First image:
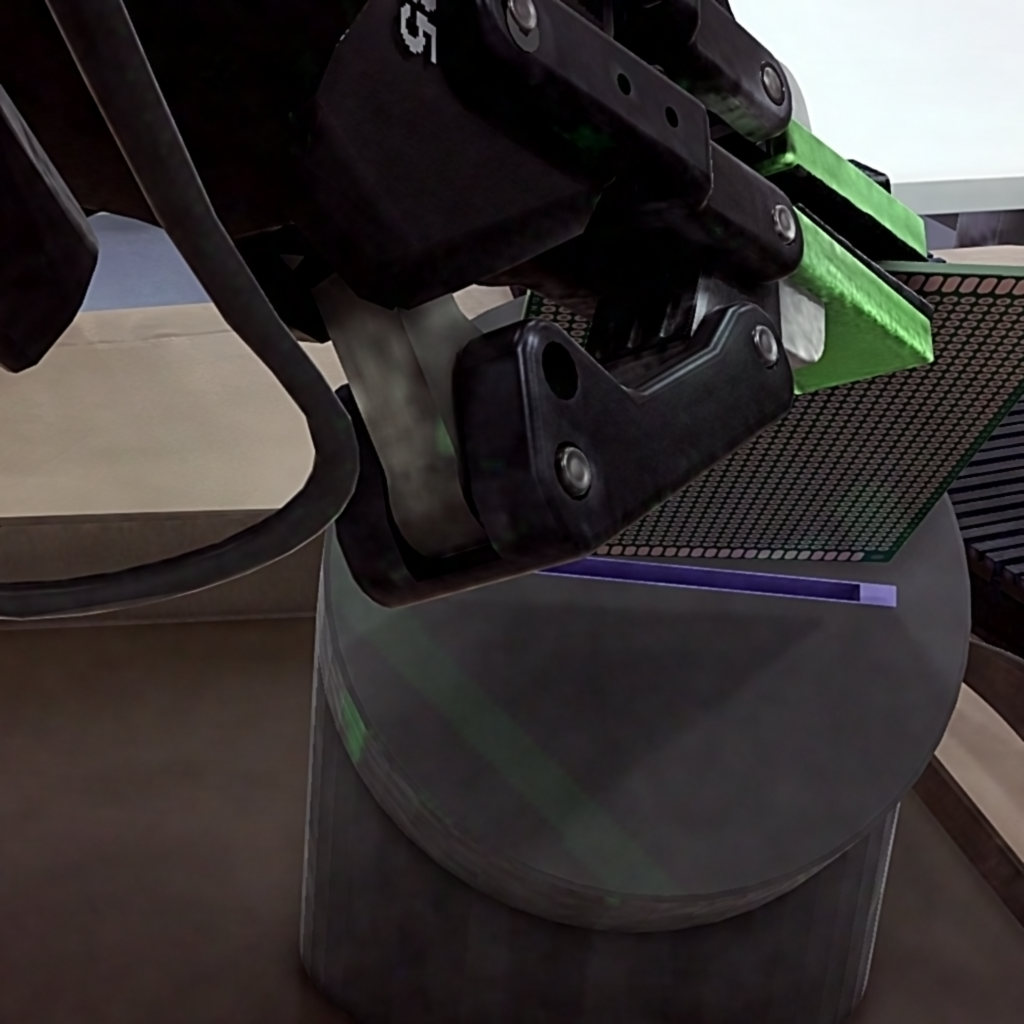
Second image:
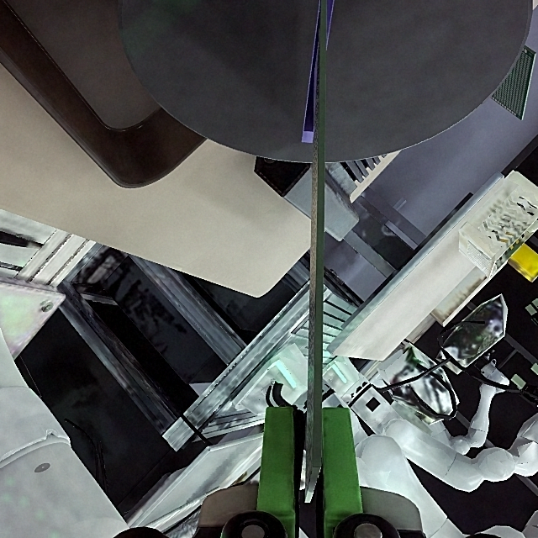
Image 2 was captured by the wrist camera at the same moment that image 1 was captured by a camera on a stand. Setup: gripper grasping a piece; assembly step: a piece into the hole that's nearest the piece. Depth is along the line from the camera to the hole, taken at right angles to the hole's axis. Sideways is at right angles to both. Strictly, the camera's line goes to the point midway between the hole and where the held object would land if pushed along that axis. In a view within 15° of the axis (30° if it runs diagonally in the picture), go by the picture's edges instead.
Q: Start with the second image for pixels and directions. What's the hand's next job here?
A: Twist the piece 3.6° clockwise, as seen from its back end. Move the piece 3 mm towards the camera. Then push it straight in.
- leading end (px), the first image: (680, 553)
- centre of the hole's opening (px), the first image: (653, 573)
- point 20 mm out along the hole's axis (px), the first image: (673, 538)
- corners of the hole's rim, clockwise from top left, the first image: (442, 544), (860, 584), (860, 601), (441, 562)
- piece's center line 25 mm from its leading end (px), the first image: (704, 507)
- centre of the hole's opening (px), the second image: (319, 54)
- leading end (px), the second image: (318, 90)
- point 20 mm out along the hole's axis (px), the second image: (318, 104)
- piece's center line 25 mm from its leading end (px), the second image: (317, 155)
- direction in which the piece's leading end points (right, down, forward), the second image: [0.05, -0.91, 0.42]
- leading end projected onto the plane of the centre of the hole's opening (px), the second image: (318, 61)
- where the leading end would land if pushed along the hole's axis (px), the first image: (668, 574)
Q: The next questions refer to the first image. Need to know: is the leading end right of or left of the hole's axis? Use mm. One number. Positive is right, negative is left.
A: 3
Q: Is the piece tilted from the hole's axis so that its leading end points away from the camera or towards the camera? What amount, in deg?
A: 1.0° away
